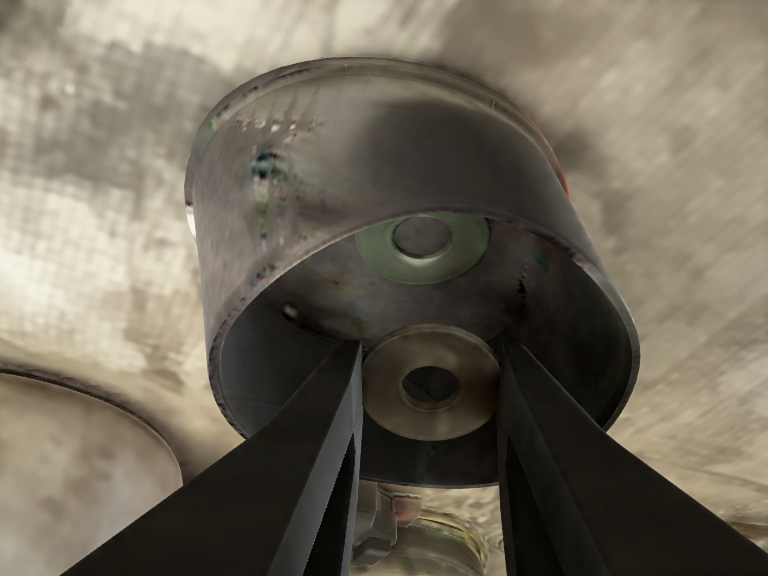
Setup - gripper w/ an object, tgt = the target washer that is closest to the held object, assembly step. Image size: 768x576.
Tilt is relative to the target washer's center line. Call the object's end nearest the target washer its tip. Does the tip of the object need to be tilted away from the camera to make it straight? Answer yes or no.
no
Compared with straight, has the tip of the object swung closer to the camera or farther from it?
farther
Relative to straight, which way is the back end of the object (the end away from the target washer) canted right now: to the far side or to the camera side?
Camera side
